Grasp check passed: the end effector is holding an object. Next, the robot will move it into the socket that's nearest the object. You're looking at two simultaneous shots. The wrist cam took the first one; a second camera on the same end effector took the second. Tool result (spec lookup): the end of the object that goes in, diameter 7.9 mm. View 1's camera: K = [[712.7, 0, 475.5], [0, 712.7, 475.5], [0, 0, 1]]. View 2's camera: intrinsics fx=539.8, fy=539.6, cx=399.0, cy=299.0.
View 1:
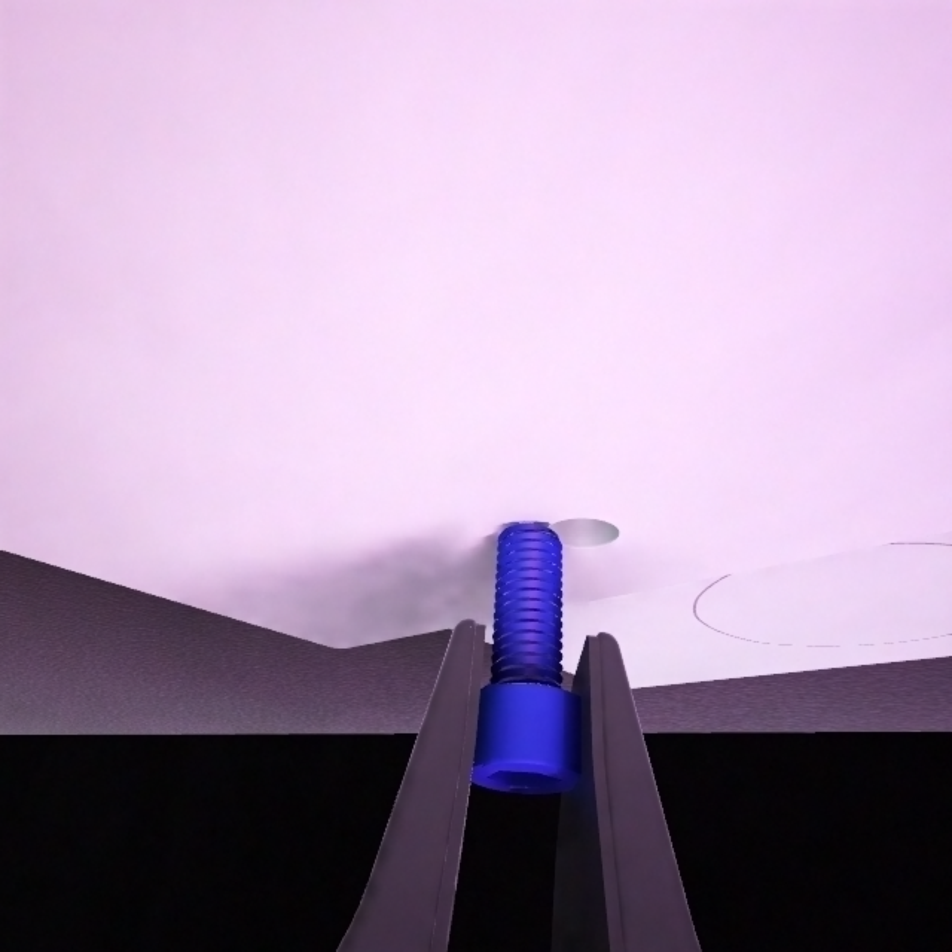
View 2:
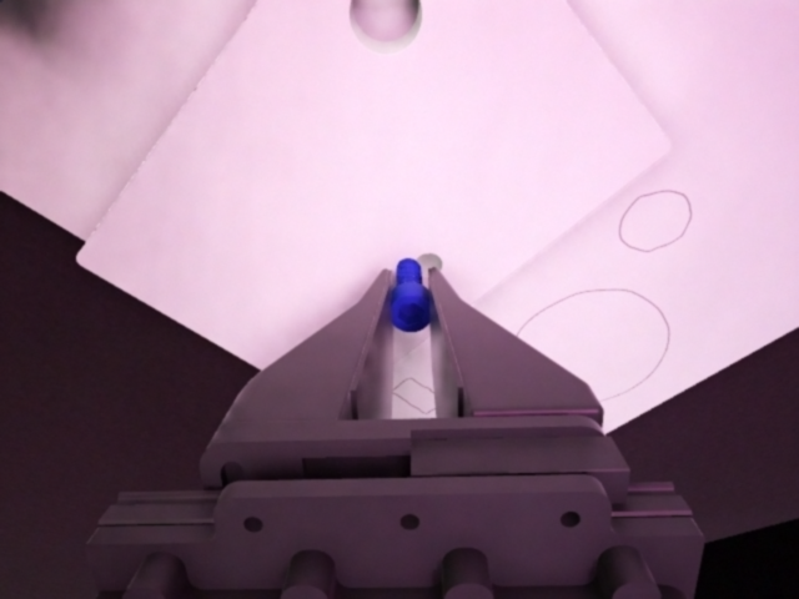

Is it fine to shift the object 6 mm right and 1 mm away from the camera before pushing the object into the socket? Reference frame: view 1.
No. Tilt the object's rear end 7.9 degrees away from the camera, pivoting on its leading end. Then make that move, and slide it straight in.
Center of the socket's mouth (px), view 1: (582, 534)
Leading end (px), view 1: (530, 540)
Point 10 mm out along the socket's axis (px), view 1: (582, 613)
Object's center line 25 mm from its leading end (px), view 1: (524, 751)
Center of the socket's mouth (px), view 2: (428, 265)
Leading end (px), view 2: (408, 269)
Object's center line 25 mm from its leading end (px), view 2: (410, 308)
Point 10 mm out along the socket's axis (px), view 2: (430, 283)
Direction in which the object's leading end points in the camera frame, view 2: [-0.01, -0.50, 0.87]
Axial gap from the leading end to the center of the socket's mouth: 1 mm
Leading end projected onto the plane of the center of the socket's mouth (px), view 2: (408, 266)
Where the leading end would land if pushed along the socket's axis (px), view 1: (530, 531)
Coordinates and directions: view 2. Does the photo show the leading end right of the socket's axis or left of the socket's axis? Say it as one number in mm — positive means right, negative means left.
-6
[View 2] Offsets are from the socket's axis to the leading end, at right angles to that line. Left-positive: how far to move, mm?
-6 mm
